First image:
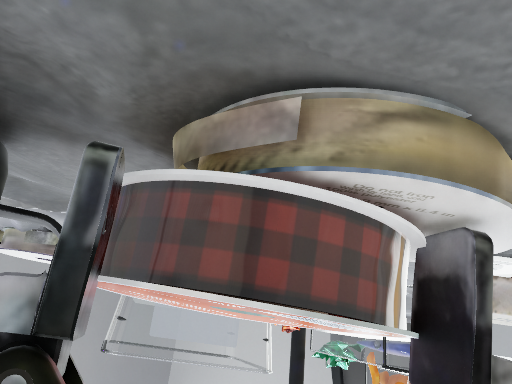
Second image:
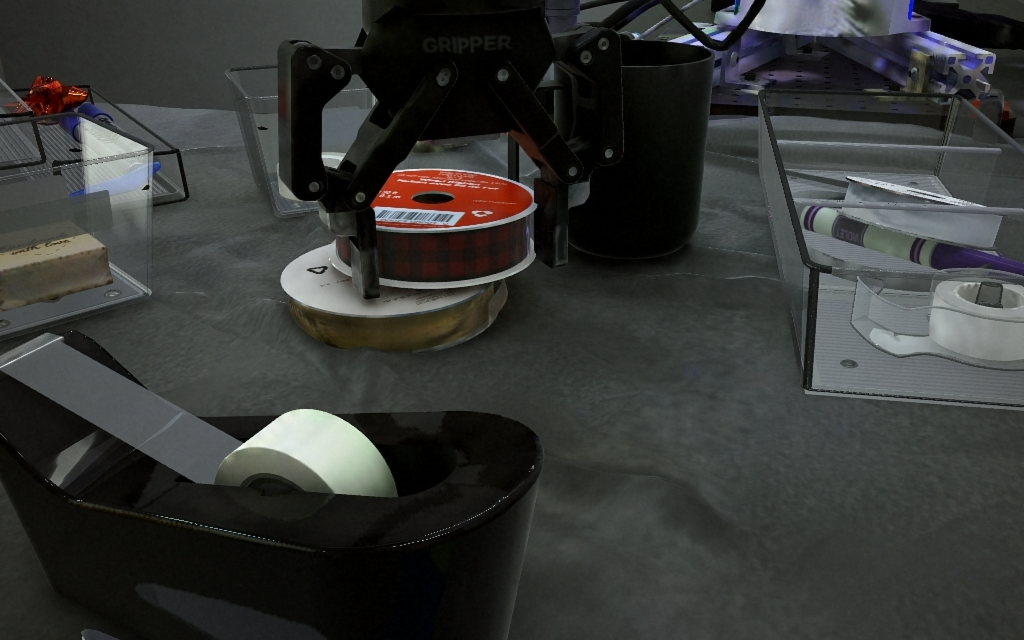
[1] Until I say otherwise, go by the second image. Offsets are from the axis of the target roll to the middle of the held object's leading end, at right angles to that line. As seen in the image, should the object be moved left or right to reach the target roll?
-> Left
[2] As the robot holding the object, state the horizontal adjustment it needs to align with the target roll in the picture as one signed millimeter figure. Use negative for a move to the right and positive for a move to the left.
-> +7 mm
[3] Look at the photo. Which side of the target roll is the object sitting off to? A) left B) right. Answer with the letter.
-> B
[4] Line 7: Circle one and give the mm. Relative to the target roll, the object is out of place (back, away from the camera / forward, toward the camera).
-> Back, away from the camera, 10 mm
